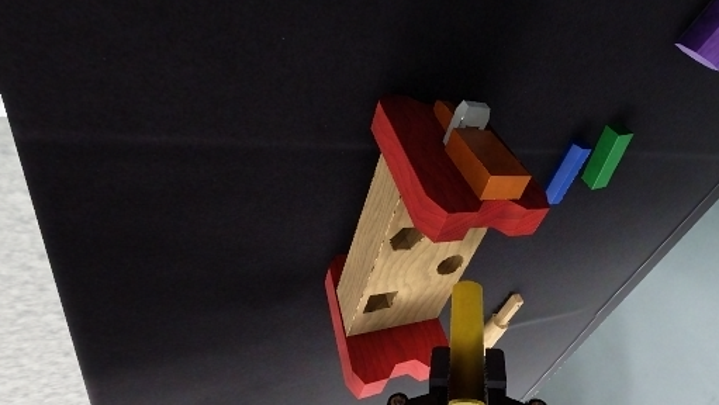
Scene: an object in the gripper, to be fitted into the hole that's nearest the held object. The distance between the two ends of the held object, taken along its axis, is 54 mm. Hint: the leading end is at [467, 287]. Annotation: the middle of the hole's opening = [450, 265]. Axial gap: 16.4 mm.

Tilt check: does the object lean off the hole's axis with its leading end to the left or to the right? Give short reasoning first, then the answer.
Leading end at [467, 287]
50 mm back along its center line: [466, 396]
If it were straight, that would be at [516, 385]
The difference has a component of 49.4 px to the left
At about 2.38 px/mm, that's 49.4 / 2.38 = 20.8 mm
Its tail end leans asin(20.8 / 50) = 25° that way, so its leading end points to the right
=> Right
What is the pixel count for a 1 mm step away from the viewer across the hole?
0.9
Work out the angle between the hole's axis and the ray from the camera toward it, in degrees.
61
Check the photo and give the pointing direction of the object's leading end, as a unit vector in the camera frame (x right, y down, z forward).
[0.04, -0.67, 0.74]
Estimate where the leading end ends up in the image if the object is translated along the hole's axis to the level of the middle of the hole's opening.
[454, 261]
